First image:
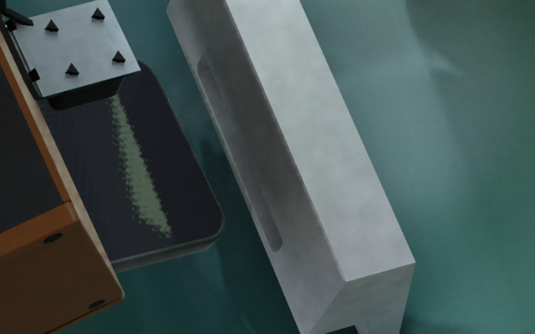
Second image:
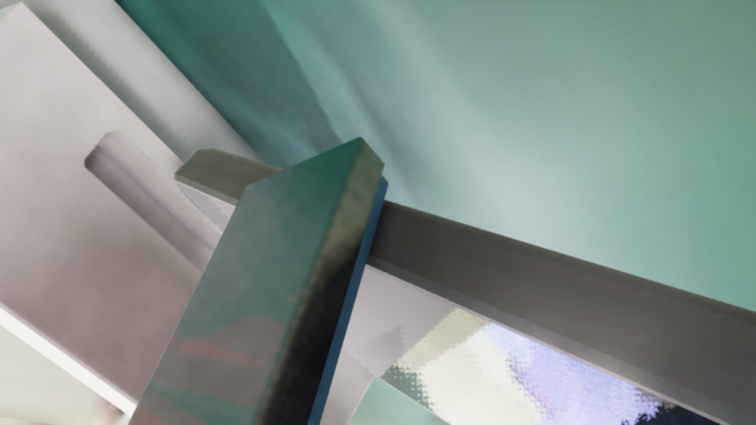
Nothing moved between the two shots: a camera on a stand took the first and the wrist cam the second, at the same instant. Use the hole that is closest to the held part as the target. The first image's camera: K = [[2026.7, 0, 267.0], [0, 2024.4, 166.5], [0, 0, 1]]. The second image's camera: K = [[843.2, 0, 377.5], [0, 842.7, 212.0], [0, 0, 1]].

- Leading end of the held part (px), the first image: (184, 148)
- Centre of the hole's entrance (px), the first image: (238, 153)
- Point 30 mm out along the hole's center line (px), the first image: (164, 171)
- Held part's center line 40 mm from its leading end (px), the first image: (95, 167)
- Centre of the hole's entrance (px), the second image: (214, 251)
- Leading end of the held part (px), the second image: (285, 265)
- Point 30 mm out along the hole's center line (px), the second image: (286, 260)
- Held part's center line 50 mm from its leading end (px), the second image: (393, 322)
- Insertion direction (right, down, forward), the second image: [-0.69, -0.04, 0.72]
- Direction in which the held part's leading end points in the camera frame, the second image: [-0.52, -0.17, 0.84]
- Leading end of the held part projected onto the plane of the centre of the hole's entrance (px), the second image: (244, 259)
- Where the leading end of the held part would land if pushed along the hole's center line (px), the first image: (227, 137)
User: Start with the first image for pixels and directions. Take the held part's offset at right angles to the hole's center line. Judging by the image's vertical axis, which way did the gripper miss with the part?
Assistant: Up
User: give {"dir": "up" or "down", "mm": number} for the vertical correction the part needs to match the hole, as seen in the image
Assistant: {"dir": "down", "mm": 6.6}
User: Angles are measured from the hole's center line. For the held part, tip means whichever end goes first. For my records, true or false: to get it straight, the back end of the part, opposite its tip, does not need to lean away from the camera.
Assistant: False
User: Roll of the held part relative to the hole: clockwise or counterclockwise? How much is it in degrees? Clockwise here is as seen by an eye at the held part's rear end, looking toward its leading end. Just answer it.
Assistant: Clockwise, 1°
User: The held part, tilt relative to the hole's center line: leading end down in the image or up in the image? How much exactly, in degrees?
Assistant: Down, 1°
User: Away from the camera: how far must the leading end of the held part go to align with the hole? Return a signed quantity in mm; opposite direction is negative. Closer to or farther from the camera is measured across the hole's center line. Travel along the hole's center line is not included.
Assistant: -7.2
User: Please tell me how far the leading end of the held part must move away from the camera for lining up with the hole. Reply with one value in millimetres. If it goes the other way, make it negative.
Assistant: -7.2
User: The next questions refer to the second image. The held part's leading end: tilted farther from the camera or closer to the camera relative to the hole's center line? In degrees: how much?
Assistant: Farther, 11°
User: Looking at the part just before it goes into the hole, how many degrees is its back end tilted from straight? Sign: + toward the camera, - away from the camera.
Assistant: +11°
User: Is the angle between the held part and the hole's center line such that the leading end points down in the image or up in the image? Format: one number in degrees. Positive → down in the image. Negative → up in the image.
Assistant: -10
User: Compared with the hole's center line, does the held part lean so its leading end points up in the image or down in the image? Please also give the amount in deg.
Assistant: Up, 10°
